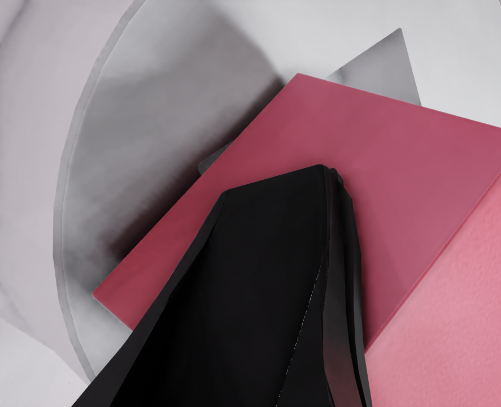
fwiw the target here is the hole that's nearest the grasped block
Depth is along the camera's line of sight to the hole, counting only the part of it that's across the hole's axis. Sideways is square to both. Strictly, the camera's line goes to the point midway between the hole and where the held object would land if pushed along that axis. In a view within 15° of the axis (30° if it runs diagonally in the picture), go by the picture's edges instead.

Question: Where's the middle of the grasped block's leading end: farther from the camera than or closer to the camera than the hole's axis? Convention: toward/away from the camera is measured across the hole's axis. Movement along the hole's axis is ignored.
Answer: closer
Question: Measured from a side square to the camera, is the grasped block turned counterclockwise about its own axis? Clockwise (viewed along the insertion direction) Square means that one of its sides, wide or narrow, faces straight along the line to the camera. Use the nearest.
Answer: no
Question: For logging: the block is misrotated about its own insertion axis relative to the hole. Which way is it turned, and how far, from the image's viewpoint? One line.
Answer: counterclockwise 14 degrees
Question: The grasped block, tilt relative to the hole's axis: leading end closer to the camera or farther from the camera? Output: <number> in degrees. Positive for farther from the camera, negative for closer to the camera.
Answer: 1
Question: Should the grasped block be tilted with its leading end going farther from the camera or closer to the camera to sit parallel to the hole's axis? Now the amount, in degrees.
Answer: closer, 1 deg
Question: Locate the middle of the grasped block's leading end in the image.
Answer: (276, 263)
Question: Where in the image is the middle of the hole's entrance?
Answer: (345, 198)
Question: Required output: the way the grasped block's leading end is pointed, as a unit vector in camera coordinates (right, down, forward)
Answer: [-0.66, -0.27, 0.71]
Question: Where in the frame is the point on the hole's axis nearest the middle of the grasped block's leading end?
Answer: (365, 206)
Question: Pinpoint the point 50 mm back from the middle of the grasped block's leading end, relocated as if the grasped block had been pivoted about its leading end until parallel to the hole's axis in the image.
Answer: (444, 354)
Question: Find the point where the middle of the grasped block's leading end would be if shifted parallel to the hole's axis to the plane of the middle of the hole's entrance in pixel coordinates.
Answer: (257, 252)
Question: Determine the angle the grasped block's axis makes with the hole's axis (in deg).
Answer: 1 deg
